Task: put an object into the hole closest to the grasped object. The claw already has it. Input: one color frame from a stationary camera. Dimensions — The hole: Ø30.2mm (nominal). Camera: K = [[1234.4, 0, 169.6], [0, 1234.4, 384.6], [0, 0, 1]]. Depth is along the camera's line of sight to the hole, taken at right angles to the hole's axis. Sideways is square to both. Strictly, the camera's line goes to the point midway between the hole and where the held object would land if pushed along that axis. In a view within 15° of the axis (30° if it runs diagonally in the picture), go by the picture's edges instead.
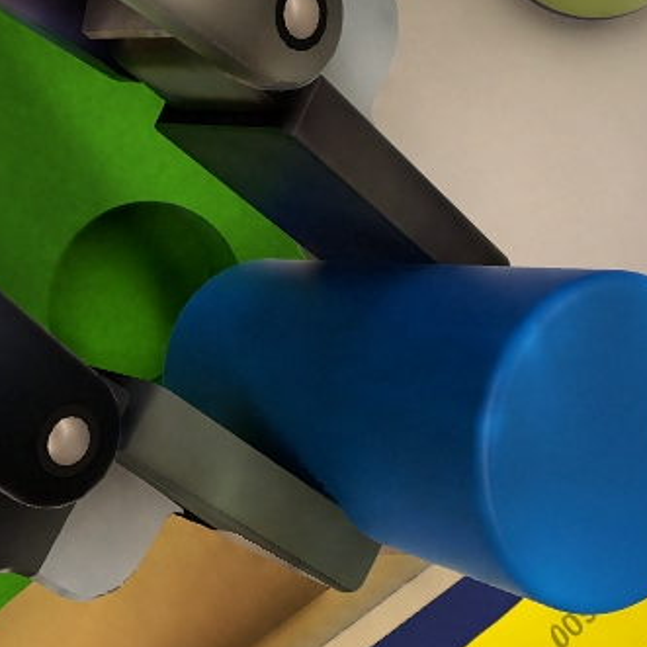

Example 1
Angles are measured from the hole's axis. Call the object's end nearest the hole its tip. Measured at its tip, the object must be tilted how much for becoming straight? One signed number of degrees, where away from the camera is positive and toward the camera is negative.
+2°
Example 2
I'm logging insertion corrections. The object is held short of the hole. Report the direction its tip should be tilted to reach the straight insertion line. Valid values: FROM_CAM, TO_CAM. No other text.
FROM_CAM
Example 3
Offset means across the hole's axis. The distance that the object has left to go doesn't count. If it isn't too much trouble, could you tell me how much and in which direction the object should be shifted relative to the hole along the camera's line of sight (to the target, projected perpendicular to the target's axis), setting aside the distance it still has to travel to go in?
7.8 mm toward the camera
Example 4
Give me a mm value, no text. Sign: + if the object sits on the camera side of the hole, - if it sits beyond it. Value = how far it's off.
-7.8
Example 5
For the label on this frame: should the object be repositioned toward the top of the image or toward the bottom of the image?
Top
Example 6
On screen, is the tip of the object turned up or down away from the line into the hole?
down
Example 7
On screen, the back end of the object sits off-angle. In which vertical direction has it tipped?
Up
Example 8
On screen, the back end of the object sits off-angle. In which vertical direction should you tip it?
Down
